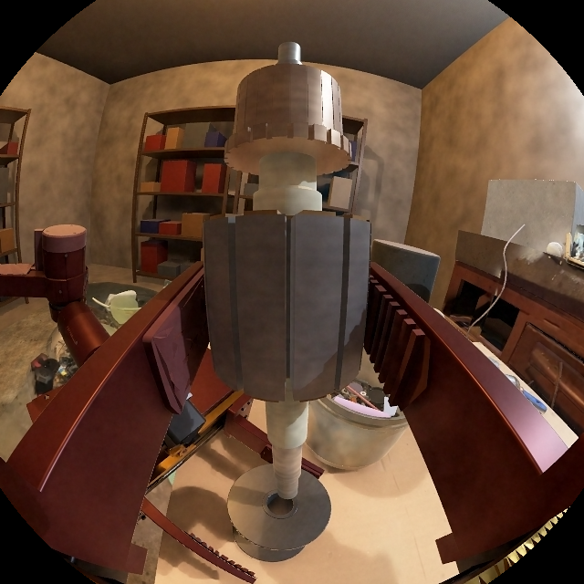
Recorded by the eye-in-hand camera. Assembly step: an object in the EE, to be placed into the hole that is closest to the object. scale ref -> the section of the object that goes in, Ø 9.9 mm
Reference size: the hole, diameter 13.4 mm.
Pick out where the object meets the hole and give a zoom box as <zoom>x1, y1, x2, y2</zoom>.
<zoom>210, 430, 310, 530</zoom>
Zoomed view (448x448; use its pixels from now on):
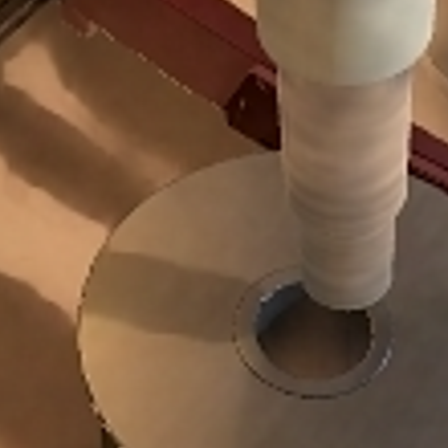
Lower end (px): [346, 278]
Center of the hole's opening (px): [313, 329]
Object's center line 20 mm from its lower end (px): [345, 184]
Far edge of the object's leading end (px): [358, 245]
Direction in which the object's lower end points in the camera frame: [-0.01, 0.98, 0.21]
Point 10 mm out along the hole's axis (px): [323, 301]
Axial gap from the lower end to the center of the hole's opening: 13 mm
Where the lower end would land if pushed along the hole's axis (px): [333, 315]
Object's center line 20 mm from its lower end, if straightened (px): [371, 205]
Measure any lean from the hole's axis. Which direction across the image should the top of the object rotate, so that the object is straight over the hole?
Right
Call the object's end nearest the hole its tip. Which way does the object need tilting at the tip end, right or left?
Left
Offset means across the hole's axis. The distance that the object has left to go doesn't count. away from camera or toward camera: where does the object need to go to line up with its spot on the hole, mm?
toward camera, 3 mm
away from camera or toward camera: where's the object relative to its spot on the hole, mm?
away from camera, 3 mm
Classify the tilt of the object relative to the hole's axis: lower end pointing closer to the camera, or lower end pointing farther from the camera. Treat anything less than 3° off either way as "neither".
Closer
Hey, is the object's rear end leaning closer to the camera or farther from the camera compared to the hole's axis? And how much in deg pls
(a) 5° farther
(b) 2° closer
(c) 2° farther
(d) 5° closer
a
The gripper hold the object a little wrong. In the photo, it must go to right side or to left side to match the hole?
Left side
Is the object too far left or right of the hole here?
right
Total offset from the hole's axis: 3 mm
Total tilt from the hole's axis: 10°
